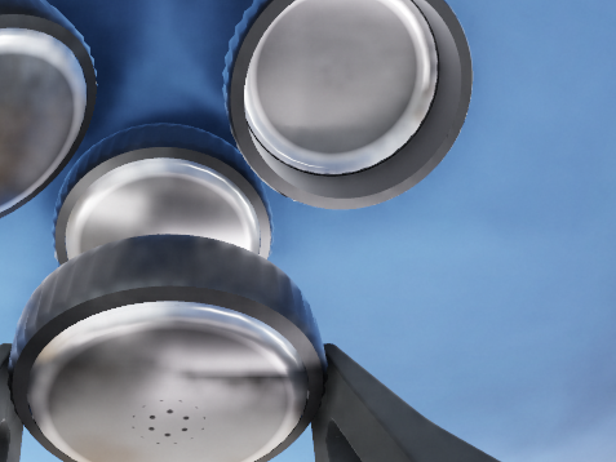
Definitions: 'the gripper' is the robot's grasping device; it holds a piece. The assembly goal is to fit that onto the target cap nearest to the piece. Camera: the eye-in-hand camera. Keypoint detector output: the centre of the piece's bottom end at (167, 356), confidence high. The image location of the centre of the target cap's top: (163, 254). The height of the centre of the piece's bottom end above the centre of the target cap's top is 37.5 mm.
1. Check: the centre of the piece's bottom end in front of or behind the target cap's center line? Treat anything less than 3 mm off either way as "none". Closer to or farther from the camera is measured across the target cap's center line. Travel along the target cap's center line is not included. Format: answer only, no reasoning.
none

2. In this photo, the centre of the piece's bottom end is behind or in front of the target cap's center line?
In front

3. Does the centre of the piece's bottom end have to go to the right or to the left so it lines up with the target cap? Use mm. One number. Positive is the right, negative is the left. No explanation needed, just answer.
-0.3
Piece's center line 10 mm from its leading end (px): (168, 395)
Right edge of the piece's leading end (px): (314, 349)
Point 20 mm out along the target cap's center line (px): (164, 306)
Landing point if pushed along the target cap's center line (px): (164, 248)
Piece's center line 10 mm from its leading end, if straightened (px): (168, 395)
